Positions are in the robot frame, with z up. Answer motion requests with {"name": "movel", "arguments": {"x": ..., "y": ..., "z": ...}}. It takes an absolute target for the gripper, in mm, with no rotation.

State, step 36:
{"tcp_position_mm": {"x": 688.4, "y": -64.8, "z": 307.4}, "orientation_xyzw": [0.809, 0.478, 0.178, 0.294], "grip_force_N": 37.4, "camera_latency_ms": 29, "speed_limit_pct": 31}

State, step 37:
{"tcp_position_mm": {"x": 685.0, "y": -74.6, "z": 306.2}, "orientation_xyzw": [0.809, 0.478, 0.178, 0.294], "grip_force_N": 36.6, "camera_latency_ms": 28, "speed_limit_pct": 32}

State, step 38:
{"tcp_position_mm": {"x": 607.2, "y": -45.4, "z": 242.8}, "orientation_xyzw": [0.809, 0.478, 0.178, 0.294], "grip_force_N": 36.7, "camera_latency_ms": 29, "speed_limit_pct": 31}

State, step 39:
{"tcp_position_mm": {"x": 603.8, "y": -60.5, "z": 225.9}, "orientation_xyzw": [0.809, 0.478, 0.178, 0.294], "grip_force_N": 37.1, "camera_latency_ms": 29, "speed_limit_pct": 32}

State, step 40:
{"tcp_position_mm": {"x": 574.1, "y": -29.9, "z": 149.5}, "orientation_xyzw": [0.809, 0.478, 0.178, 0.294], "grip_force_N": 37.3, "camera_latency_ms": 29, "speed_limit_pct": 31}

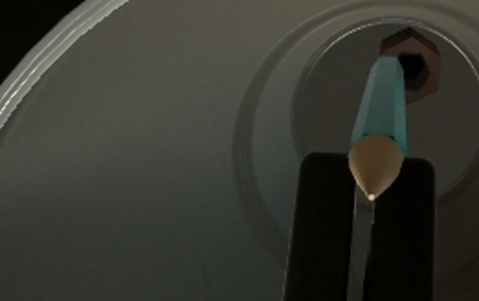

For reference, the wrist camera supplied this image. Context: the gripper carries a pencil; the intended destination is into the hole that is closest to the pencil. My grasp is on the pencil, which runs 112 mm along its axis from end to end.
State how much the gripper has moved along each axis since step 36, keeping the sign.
{"x": -114.3, "y": 34.9, "z": -157.9}
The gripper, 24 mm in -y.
{"name": "movel", "arguments": {"x": 574.1, "y": -53.9, "z": 149.5}}
